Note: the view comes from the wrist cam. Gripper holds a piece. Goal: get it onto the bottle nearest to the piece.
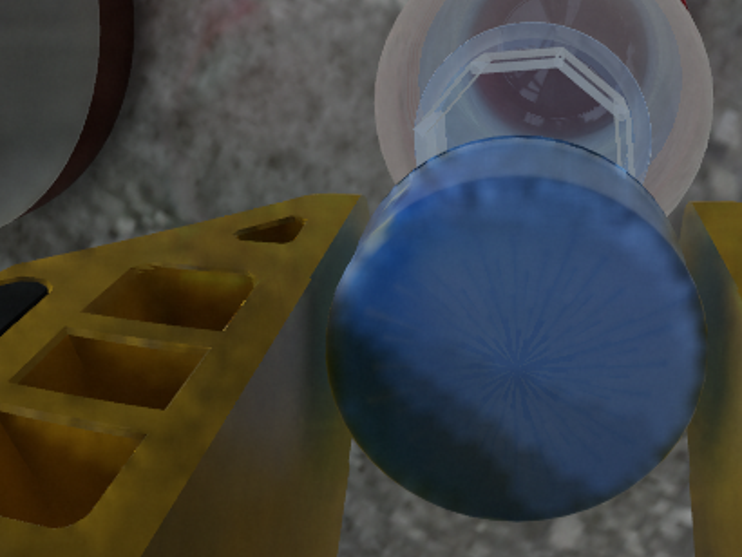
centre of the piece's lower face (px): (518, 293)
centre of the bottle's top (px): (524, 167)
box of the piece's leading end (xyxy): [354, 132, 684, 438]
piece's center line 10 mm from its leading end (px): (517, 329)
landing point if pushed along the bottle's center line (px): (528, 246)
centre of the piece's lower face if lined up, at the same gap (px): (513, 200)
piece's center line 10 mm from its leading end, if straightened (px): (511, 328)

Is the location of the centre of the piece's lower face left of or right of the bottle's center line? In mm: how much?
right, 0.6 mm

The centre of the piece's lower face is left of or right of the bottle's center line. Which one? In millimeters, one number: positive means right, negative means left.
0.6

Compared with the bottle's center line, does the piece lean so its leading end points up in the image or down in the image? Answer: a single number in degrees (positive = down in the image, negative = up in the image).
-1

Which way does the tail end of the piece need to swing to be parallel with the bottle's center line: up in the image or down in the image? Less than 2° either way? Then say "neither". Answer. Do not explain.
neither

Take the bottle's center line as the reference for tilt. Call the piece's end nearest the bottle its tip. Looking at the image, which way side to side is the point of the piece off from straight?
Left

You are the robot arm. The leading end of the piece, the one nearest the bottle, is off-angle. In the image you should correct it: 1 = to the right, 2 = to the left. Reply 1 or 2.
1

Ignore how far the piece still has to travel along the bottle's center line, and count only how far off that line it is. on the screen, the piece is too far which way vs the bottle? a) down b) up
a

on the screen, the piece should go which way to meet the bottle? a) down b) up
b
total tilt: 3°
